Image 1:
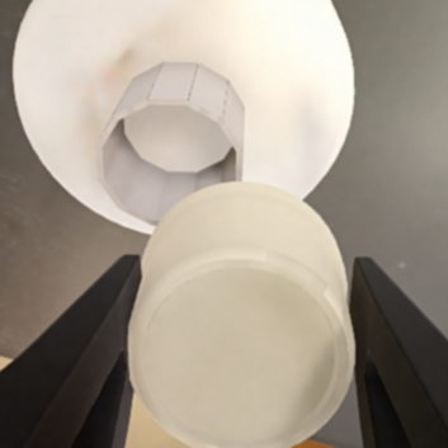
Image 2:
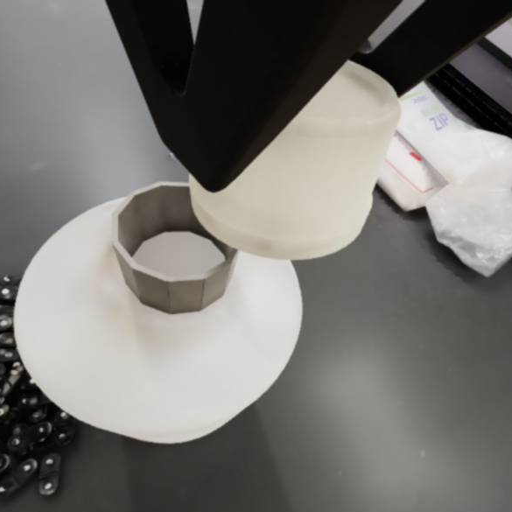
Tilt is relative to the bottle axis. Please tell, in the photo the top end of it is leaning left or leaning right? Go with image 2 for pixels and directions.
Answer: left
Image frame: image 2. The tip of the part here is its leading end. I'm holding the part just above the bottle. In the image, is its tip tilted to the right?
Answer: Yes
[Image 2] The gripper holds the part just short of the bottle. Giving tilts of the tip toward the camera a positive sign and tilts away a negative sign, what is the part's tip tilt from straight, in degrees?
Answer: +8.1°
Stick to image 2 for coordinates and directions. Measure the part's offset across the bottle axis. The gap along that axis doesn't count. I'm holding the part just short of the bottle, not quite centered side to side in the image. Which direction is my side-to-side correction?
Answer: Leftward.
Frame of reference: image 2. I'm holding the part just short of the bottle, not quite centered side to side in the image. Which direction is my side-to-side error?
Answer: Rightward.
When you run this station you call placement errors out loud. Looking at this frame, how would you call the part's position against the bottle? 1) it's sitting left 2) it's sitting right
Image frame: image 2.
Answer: 2
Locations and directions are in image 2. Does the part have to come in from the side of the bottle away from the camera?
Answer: Yes
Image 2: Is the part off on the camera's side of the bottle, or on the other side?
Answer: the other side
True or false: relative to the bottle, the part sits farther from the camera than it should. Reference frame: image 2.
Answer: True
